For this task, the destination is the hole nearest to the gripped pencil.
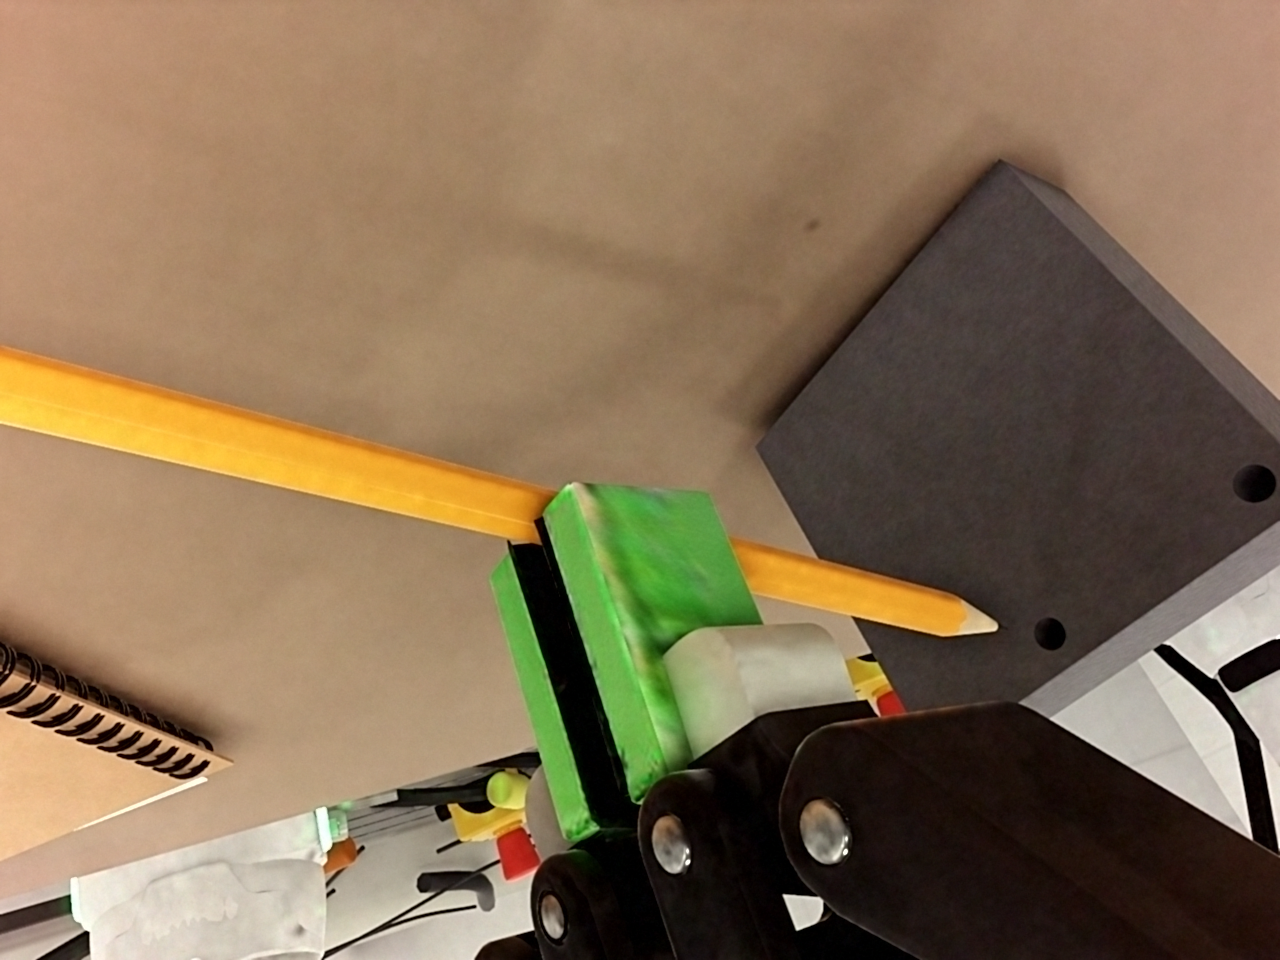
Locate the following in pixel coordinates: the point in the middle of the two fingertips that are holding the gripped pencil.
(596, 523)

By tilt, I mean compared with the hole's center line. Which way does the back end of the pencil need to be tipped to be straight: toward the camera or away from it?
The back end needs to be tipped toward the camera.

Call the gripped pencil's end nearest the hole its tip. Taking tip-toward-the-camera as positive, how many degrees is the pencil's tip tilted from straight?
5 degrees

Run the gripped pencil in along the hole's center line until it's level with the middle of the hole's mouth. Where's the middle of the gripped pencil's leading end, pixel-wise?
(1029, 628)

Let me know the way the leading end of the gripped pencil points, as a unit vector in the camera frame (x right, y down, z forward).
[0.84, 0.24, 0.49]

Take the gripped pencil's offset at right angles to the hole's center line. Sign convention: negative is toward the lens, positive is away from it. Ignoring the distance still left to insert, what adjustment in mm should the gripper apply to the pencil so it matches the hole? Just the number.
-4

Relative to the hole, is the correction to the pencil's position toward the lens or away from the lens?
Toward the lens

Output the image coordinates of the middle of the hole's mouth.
(1049, 633)

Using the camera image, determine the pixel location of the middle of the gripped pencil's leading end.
(1008, 629)

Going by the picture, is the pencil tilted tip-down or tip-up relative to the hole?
tip-down

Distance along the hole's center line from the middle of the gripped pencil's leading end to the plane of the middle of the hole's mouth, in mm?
7 mm
